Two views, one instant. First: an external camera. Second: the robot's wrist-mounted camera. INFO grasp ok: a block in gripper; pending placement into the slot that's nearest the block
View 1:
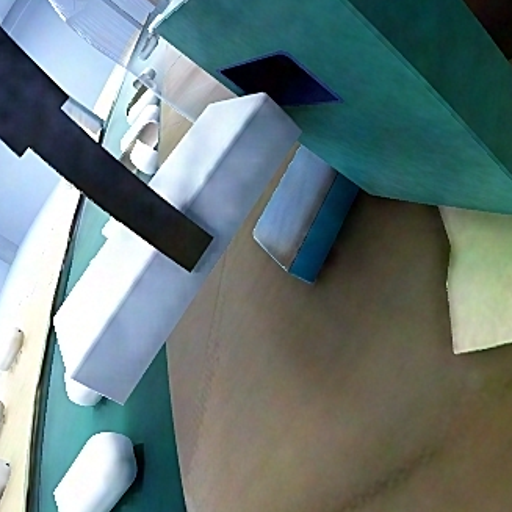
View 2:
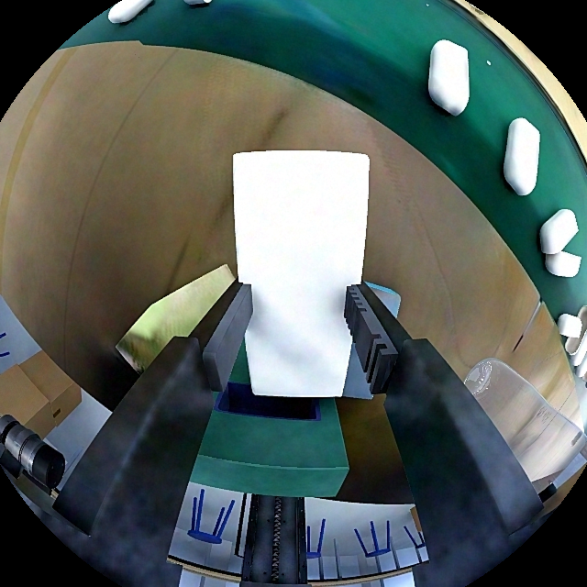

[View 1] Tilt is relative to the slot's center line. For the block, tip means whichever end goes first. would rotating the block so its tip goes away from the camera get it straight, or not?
no
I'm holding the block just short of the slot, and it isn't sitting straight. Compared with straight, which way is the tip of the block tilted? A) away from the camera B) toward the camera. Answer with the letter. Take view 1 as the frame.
A
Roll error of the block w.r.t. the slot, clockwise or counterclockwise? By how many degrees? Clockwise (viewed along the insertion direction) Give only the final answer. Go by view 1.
clockwise, 1°
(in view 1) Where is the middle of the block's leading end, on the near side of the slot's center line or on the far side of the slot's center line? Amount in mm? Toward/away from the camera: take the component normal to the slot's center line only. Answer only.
far side, 15 mm
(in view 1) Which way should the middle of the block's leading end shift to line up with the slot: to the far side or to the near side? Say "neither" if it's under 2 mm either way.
near side
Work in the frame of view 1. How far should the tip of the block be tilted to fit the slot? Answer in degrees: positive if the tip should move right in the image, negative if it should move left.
-5°
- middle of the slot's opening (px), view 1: (272, 84)
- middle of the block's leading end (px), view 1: (252, 113)
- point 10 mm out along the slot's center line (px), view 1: (257, 108)
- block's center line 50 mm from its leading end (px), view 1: (171, 227)
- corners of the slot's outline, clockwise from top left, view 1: (219, 71), (283, 52), (339, 100), (264, 106)
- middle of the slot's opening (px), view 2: (268, 400)
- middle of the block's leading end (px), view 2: (297, 385)
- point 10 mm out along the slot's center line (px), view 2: (268, 386)
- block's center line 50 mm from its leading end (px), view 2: (298, 296)
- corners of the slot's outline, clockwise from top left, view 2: (227, 382), (313, 390), (316, 419), (216, 409)
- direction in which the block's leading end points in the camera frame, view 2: [0.00, 0.92, 0.38]
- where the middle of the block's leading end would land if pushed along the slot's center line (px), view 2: (296, 396)
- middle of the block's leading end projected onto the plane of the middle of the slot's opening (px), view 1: (263, 95)
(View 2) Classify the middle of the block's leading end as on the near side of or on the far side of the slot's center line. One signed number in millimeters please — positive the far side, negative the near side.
5
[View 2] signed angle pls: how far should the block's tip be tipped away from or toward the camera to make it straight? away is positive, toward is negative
-7°
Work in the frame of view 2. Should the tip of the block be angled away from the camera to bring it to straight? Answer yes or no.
no
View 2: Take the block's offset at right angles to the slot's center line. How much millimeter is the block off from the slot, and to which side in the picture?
14 mm to the right
